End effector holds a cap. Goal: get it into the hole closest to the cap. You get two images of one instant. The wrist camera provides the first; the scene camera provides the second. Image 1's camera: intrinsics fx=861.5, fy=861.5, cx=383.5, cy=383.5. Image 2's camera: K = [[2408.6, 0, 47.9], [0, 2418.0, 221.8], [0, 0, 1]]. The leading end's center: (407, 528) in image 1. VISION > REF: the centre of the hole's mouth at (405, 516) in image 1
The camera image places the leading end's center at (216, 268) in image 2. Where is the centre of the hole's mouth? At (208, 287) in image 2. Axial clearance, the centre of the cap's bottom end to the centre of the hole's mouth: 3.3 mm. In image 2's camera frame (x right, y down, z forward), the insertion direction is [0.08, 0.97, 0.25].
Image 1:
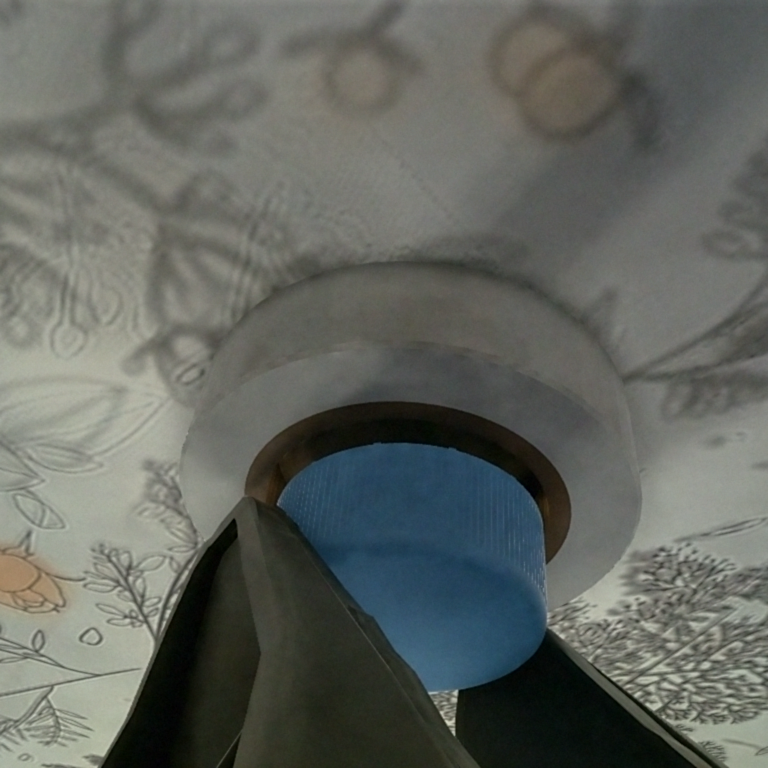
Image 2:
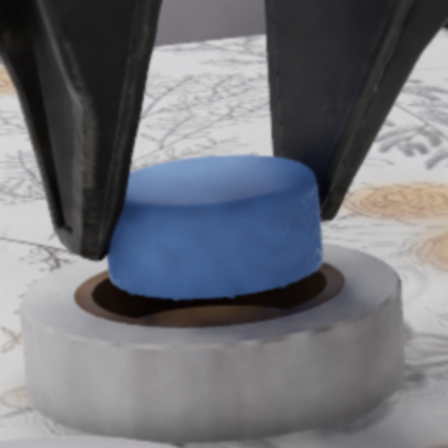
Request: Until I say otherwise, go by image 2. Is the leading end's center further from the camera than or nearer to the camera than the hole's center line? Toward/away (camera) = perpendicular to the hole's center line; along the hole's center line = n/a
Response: nearer

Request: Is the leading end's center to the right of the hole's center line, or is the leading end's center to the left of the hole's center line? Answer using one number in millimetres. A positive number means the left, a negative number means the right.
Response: -1.3

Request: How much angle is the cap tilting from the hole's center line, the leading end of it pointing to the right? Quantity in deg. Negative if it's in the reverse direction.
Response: 1
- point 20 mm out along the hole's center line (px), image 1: (393, 661)
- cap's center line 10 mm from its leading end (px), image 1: (403, 600)
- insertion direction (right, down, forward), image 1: [0.09, -0.69, 0.72]
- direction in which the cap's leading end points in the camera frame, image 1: [0.07, -0.71, 0.70]
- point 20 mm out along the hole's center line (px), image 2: (200, 158)
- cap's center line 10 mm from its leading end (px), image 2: (210, 204)
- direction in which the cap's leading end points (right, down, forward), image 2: [0.10, 0.96, 0.25]
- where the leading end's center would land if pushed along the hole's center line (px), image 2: (217, 289)
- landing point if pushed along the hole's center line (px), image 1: (409, 506)

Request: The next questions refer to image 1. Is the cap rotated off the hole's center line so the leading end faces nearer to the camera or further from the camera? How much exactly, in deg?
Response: nearer, 1°
